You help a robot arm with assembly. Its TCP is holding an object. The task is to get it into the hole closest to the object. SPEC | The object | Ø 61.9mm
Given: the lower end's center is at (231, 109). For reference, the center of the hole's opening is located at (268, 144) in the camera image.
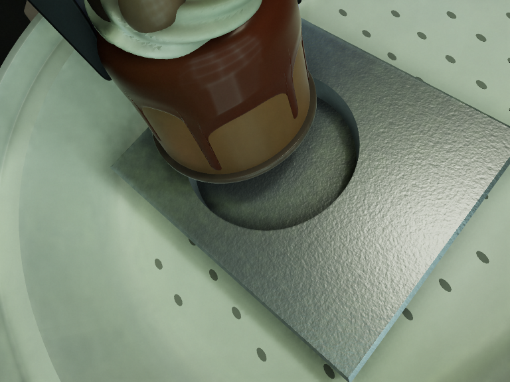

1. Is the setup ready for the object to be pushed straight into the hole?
No. Swing the object's back end 5 degrees nearer to the camera, pivoting on its lower end. Move the object 8.2 mm to the right and 16.9 mm nearer to the camera. Then slide it straight in.
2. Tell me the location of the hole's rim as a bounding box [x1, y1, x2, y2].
[184, 70, 359, 230]
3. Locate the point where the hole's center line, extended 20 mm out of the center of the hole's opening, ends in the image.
(259, 115)
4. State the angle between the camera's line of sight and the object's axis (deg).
40
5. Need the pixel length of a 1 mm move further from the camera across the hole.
2.5
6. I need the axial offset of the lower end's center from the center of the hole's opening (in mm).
3.7
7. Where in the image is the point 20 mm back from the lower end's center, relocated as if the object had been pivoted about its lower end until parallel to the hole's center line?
(217, 75)
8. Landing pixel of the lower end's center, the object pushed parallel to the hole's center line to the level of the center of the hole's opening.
(234, 114)
